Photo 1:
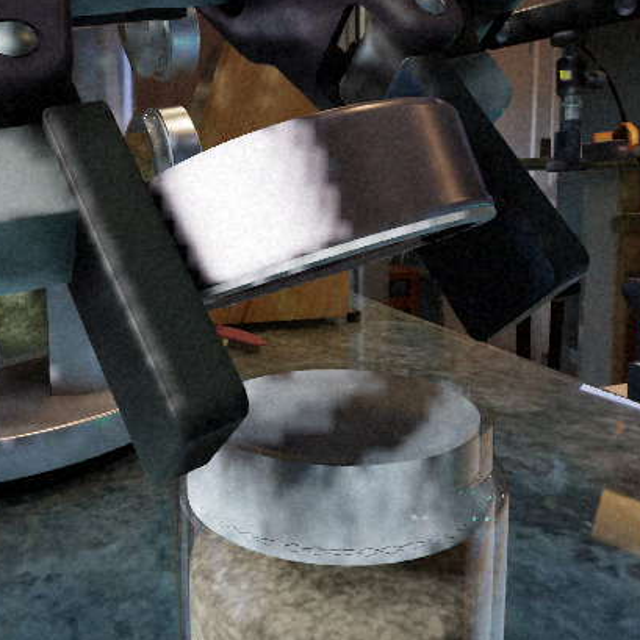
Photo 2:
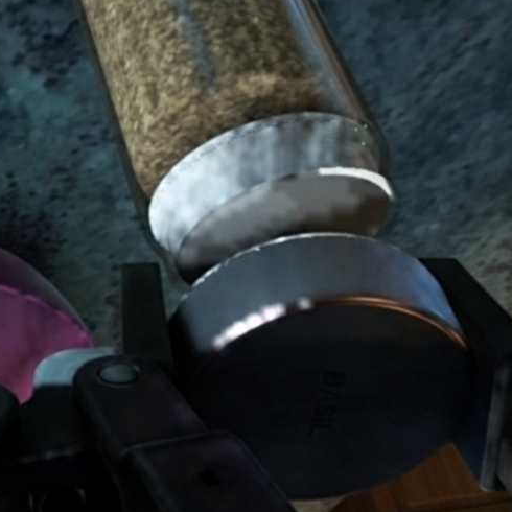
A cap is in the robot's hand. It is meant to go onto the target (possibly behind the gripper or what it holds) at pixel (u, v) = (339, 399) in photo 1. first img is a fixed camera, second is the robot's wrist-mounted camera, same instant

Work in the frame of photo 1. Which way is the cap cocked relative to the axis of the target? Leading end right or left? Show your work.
Leading end at [324, 272]
10 mm back along its center line: [301, 198]
If it were straight, that would be at [324, 193]
The difference has a component of 23.1 px left
At about 7.86 px/mm, that's 23.1 / 7.86 = 2.9 mm
Its back end leans asin(2.9 / 10) = 17° that way, so its leading end points right
Final answer: Right

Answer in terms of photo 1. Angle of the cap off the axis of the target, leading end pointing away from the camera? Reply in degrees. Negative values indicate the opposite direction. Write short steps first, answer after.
If it were straight, the cap would be seen about 82° from end-on
It's seen about 92° from end-on
Its back end leans 92 - 82 = 10° away from the camera, so its leading end points toward the camera
Final answer: -10

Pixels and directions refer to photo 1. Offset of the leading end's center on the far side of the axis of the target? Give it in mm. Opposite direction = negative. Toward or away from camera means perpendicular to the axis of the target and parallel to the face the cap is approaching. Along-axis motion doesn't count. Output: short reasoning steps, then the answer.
Photo 1: leading end at [324, 272], target at [339, 399]
Photo 2: leading end at [301, 341], target at [284, 243]
Let g be the gap along the axis, d the offset away from photo 1's camera, and s the offset to the right in photo 1
s ≈ -1.9 mm
In photo 1 it looks 15.9 mm out along the axis: 0.95 g + 0.32 d = 15.9
In photo 2 it looks -2.9 mm across the axis (right is positive): 0.8 d + 0.6 s = -2.9
Solving: g = 17.5 mm, d = -2.2 mm
Final answer: -2.2

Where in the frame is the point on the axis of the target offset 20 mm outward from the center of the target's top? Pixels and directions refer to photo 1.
[339, 250]

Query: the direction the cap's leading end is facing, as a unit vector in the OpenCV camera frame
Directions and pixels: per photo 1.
[0.30, 0.95, -0.07]

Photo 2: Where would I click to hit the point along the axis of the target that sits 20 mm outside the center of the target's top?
[325, 350]

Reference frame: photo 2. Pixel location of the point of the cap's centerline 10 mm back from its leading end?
[316, 390]

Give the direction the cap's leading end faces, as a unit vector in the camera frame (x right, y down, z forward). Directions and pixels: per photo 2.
[-0.03, -0.60, 0.80]

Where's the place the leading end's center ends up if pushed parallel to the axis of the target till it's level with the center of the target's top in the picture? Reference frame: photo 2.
[267, 248]

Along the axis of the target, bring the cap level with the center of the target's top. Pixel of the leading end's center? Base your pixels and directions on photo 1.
[325, 404]

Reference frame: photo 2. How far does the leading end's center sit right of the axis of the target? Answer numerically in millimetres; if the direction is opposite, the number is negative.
-2.9

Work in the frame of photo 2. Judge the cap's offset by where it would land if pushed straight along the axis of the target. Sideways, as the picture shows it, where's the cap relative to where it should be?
Too far left

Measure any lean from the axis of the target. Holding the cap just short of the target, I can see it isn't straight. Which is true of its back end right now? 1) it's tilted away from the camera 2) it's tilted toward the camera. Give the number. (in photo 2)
2

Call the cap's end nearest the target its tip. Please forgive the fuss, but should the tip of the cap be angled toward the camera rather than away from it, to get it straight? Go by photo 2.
Yes
